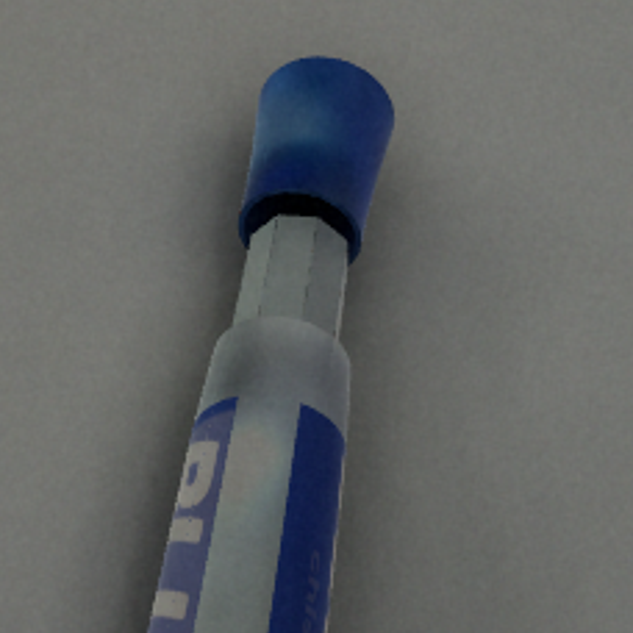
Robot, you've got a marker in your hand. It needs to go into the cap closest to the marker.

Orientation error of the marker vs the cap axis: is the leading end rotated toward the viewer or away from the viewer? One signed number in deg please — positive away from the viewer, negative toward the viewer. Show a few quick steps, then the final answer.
If it were straight, the marker would be seen about 47° from end-on
It's seen about 43° from end-on
Its rear end leans 47 - 43 = 4° toward the viewer, so its leading end points away from the viewer
Final answer: 4

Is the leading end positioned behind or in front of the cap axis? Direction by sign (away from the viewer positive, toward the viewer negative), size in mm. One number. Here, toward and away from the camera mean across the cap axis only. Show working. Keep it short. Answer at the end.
Leading end at [299, 252], cap at [299, 235]
Gap along the axis ≈ 1.1 mm
Pushed straight in, it lands at [301, 246]
Its miss has a component of 10.9 px away from the viewer
Scale that way ≈ 5.52 px/mm
Offset = 10.9 / 5.52 = 2.0 mm
Final answer: 2.0

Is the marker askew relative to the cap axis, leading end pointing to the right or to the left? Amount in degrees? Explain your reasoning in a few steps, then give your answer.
Leading end at [299, 252]
50 mm back along its center line: [242, 600]
If it were straight, that would be at [220, 612]
The difference has a component of 18.7 px to the right
At about 10.09 px/mm, that's 18.7 / 10.09 = 1.9 mm
Its rear end leans asin(1.9 / 50) = 2° that way, so its leading end points to the left
Final answer: Left, 2 degrees

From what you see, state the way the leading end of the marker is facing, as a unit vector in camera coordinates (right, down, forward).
[0.10, -0.78, 0.62]

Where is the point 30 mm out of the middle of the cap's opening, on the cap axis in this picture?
[255, 429]

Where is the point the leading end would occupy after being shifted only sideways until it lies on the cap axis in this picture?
[298, 241]
